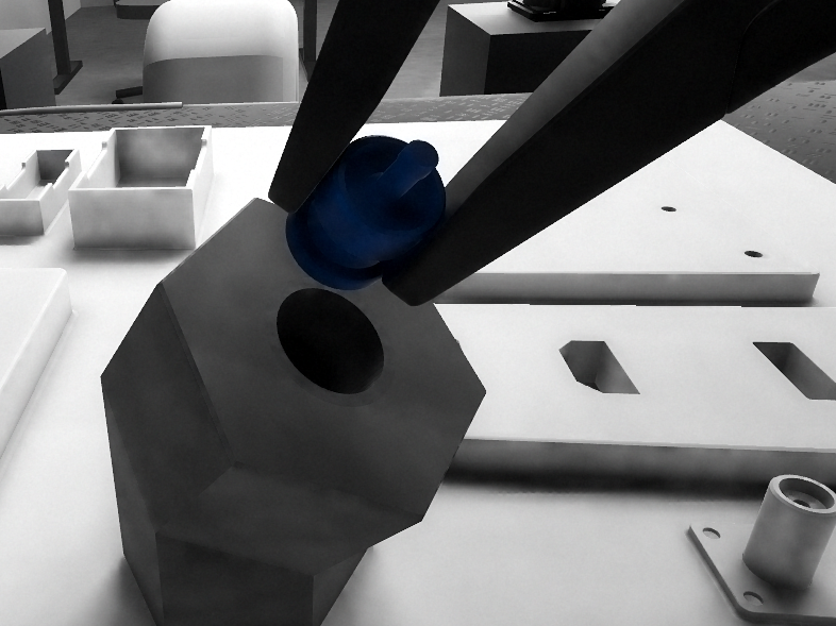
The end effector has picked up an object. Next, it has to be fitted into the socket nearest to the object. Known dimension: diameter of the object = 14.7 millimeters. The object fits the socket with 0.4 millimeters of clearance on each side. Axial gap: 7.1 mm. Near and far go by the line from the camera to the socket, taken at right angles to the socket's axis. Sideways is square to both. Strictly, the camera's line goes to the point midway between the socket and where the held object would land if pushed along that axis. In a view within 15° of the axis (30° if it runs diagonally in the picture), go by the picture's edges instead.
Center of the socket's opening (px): [331, 338]
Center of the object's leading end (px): [338, 238]
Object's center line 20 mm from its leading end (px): [412, 164]
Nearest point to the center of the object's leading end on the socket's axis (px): [360, 310]
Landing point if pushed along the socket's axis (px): [311, 268]

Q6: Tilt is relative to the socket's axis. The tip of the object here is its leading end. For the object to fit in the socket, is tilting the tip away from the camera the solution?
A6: No

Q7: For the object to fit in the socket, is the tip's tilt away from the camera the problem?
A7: Yes

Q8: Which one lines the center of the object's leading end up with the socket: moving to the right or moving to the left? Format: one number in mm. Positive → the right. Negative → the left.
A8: 8.1

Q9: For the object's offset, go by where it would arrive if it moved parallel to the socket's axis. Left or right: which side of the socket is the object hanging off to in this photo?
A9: left

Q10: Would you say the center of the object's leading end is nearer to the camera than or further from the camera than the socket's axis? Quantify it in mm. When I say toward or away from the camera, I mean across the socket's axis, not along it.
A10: Further, 7.3 mm

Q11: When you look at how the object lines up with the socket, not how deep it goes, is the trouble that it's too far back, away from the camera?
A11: Yes
